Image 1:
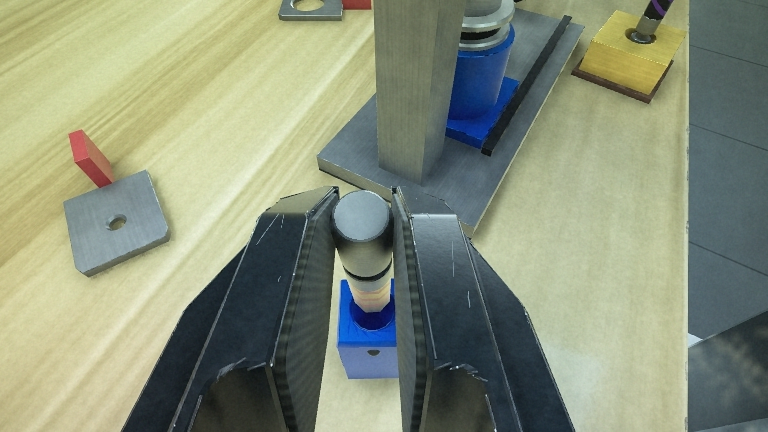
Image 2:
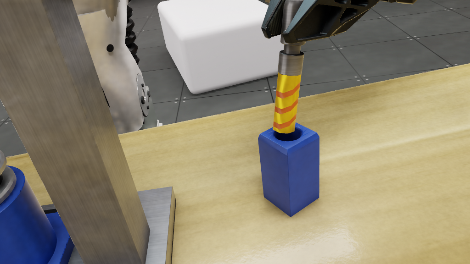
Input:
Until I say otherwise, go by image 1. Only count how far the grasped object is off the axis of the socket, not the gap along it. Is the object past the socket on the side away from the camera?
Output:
Yes
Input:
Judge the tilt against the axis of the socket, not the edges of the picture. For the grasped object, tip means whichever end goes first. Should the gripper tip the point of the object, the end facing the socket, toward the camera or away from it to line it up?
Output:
Toward the camera
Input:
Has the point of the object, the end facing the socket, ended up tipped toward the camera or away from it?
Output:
Away from it
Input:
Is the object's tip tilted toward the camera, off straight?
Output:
No.
